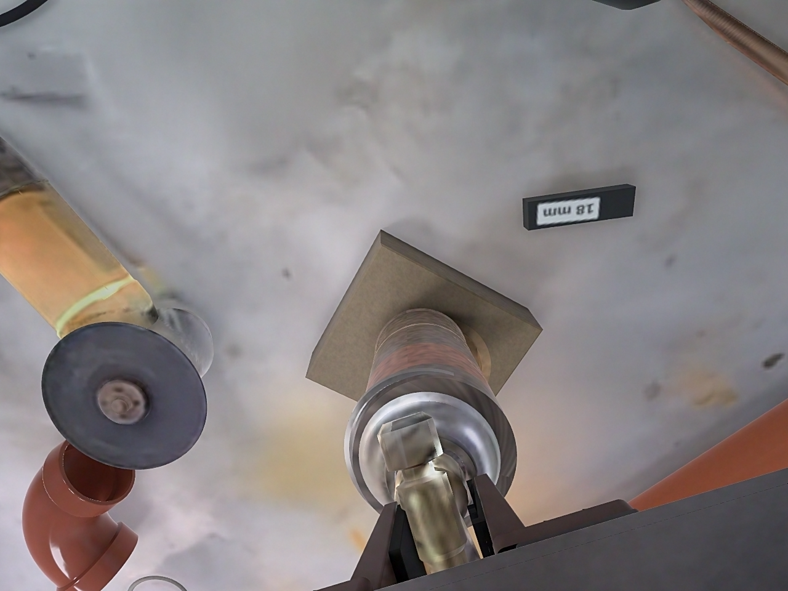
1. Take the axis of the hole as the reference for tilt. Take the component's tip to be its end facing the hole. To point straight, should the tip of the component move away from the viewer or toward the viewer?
toward
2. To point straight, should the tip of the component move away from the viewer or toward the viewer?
toward
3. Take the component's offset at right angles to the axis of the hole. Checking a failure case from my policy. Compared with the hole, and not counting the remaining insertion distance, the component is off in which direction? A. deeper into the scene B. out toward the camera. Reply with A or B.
B
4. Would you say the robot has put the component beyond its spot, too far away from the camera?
No
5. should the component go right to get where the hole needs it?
yes
